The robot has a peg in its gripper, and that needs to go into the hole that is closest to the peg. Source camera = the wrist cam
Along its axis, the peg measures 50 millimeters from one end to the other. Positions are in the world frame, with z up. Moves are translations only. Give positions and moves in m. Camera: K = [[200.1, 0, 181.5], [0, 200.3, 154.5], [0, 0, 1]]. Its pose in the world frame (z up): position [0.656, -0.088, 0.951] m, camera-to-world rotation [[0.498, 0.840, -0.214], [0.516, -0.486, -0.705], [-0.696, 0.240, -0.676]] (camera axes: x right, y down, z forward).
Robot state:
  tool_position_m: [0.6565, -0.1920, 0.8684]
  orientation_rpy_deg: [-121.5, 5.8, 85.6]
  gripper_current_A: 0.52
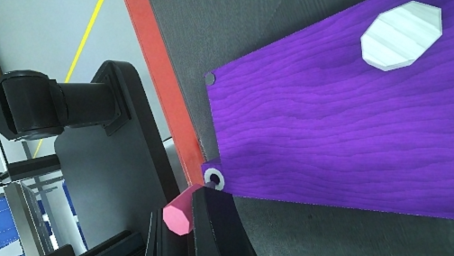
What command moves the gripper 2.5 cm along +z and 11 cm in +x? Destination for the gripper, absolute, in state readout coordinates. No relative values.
[0.7665, -0.1920, 0.8934]
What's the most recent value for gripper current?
0.52 A
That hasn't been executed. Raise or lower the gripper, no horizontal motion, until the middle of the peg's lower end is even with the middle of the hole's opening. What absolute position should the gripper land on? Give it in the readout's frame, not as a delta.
[0.6565, -0.1920, 0.8649]
